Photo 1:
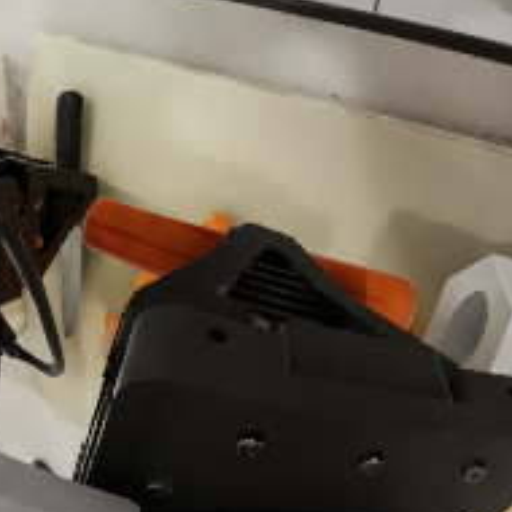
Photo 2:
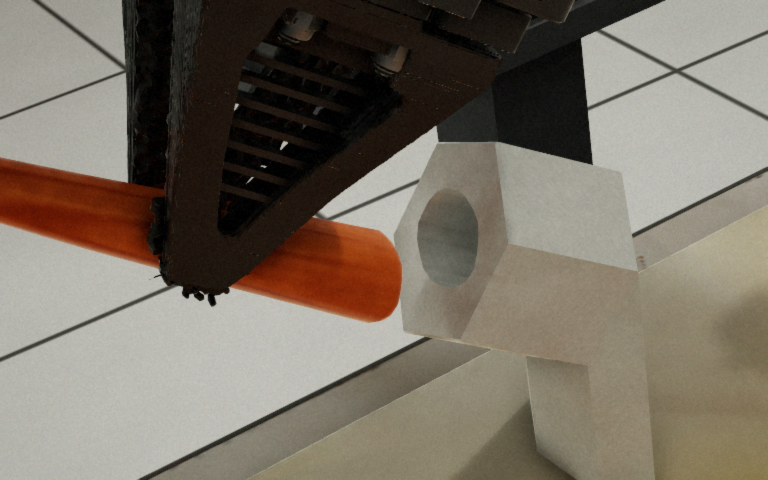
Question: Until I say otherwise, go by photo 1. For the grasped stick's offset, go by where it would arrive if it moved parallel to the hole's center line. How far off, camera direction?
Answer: 12 mm too far from the camera.

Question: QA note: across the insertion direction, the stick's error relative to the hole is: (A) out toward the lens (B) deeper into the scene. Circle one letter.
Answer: B
